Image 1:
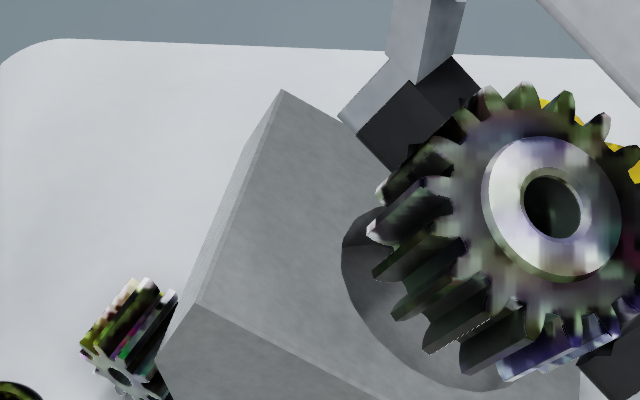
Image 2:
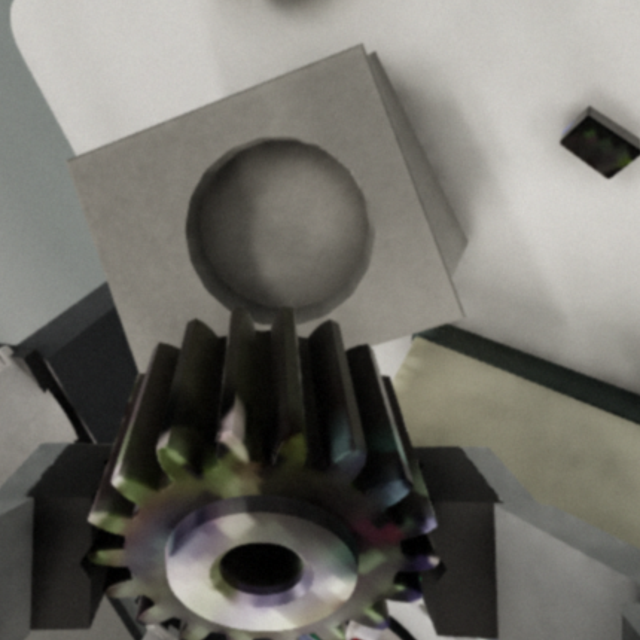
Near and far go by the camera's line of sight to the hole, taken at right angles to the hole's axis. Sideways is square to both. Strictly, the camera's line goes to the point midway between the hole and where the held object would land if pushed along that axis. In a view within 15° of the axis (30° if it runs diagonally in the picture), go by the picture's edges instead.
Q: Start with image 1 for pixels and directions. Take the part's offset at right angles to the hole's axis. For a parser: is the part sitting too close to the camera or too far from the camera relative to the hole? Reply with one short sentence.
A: It is too close to the camera.
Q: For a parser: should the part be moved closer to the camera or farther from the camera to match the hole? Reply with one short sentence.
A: It should be moved farther from the camera.
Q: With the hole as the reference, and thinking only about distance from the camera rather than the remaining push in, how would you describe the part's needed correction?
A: Further from the camera
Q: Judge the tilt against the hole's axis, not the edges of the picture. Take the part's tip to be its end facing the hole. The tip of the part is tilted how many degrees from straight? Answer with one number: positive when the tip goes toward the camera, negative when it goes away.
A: -20°
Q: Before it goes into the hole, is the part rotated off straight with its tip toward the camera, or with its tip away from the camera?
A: It's rotated with its tip away from the camera.
